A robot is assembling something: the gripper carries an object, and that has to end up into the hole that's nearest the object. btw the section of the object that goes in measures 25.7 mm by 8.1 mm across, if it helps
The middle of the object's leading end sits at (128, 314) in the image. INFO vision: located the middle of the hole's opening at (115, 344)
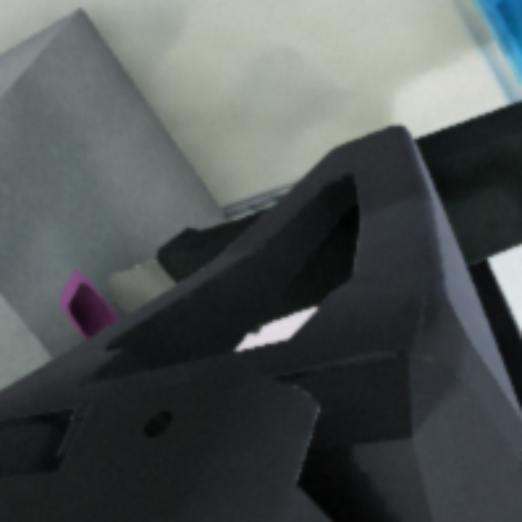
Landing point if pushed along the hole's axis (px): (119, 317)
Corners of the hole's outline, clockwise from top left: (83, 277), (160, 374), (146, 408), (65, 309)
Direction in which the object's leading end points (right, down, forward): [-0.79, 0.37, 0.49]
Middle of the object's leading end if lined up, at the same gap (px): (124, 341)
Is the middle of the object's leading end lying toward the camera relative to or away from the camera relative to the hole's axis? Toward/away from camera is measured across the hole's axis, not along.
Away
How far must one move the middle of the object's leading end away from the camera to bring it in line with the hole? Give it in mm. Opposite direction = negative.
-4.4
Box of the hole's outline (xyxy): [65, 277, 160, 408]
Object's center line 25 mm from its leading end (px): (231, 279)
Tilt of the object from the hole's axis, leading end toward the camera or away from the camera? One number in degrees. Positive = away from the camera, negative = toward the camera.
1
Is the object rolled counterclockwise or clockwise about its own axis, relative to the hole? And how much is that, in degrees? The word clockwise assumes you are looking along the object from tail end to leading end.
10 degrees counterclockwise
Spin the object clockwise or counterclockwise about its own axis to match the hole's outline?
Clockwise
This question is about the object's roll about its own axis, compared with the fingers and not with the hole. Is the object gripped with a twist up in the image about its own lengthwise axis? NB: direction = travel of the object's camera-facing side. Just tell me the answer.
No
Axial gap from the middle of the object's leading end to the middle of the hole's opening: 2.4 mm
